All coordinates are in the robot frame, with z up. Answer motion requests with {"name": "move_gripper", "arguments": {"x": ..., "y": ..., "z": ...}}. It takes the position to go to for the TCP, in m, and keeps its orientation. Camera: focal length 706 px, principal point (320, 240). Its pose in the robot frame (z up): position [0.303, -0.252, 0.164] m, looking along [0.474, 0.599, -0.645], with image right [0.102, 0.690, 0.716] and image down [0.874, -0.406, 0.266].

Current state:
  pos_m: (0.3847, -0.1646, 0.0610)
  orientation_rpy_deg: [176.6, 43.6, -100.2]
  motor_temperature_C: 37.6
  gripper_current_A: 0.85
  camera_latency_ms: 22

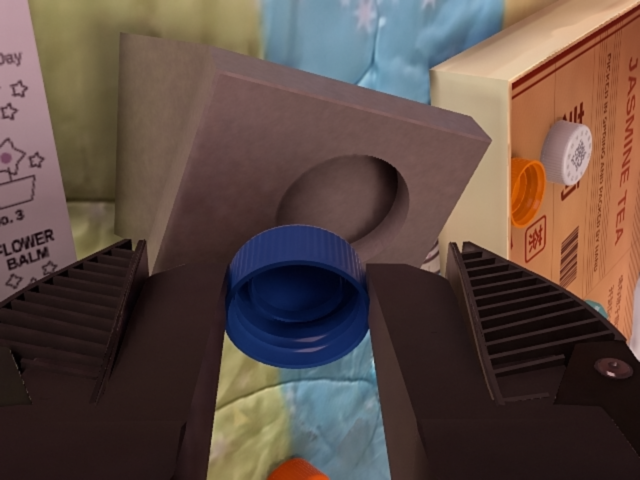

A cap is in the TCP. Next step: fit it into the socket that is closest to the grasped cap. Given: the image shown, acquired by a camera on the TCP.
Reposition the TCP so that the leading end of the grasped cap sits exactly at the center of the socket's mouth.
{"name": "move_gripper", "arguments": {"x": 0.3773, "y": -0.1464, "z": 0.0599}}
